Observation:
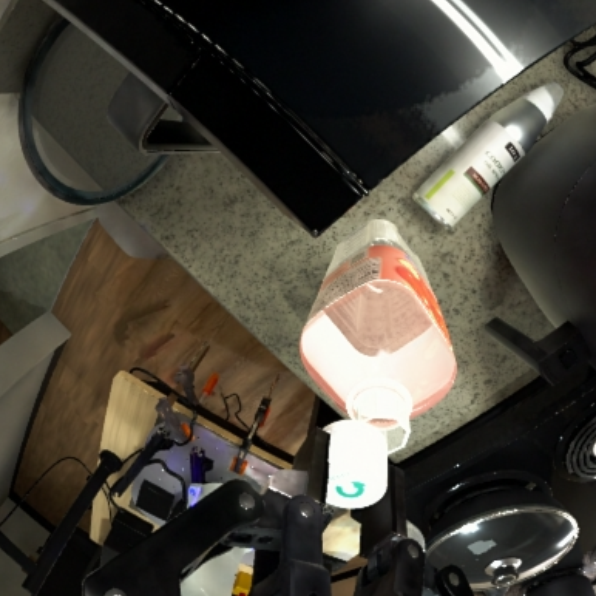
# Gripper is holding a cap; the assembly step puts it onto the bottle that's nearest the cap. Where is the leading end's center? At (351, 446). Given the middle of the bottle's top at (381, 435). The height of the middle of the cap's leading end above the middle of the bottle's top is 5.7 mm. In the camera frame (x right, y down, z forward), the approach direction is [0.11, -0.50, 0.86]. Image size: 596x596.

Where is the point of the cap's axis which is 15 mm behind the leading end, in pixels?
(349, 471)

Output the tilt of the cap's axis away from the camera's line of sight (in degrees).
43 deg

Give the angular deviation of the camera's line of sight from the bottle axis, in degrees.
42 deg

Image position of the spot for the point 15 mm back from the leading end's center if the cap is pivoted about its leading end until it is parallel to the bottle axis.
(349, 472)

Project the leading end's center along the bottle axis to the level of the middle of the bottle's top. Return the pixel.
(352, 438)

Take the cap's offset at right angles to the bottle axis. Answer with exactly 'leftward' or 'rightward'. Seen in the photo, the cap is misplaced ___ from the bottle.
leftward

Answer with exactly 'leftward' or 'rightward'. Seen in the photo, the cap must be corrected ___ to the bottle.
rightward

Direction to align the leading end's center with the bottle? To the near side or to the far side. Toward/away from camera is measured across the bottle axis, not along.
near side

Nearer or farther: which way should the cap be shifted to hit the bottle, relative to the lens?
Nearer

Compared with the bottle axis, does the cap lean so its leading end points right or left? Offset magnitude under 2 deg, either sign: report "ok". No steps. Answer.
ok

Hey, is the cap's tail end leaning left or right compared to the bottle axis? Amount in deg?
0 deg
